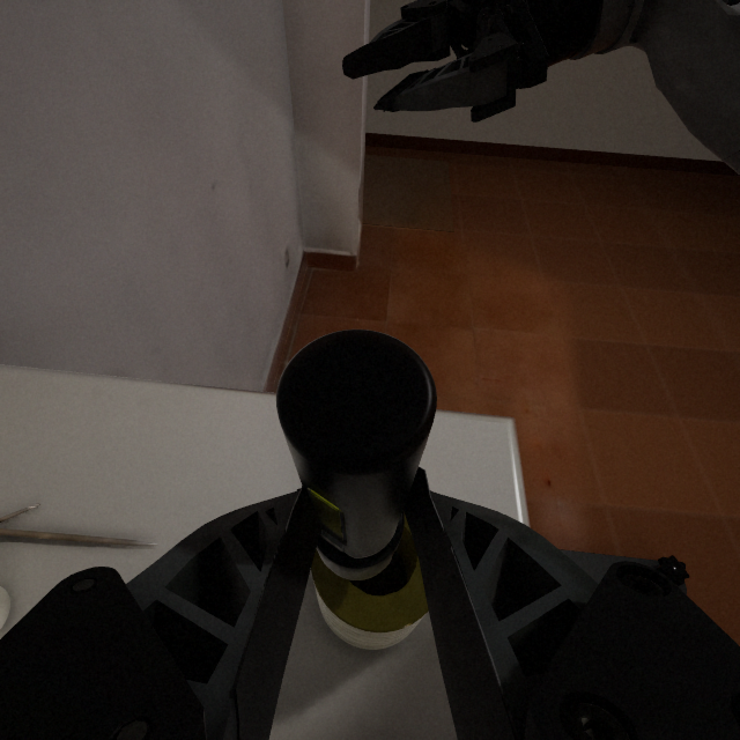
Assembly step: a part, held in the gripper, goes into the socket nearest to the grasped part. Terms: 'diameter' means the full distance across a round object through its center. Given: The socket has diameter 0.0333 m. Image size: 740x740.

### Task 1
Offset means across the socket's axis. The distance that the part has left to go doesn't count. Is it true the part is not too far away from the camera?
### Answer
Yes
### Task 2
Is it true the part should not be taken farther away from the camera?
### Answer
No
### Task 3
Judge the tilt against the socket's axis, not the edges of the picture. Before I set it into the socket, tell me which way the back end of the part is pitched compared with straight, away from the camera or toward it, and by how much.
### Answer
Toward the camera by 7°
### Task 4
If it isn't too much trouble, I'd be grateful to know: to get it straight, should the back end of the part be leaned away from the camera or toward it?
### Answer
Away
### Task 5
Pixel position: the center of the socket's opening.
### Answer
(378, 553)
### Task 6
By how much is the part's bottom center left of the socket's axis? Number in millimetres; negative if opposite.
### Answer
10
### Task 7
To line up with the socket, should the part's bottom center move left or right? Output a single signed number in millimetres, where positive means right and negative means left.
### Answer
10
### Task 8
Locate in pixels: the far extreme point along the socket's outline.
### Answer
(383, 515)
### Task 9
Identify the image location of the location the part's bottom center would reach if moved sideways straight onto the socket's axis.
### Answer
(382, 538)
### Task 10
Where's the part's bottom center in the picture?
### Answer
(357, 538)
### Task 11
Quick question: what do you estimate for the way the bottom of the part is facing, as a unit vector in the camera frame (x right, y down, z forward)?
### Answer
[-0.02, 0.53, 0.85]
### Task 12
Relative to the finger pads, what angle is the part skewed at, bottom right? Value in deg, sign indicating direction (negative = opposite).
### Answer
0
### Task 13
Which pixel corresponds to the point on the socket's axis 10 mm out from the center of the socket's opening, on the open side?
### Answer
(380, 546)
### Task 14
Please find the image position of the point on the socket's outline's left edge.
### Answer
(341, 547)
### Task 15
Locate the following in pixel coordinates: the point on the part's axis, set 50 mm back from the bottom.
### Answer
(357, 504)
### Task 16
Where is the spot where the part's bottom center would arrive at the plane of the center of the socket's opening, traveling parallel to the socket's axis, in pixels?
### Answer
(356, 553)
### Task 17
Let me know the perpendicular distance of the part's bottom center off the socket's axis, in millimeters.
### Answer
10 mm
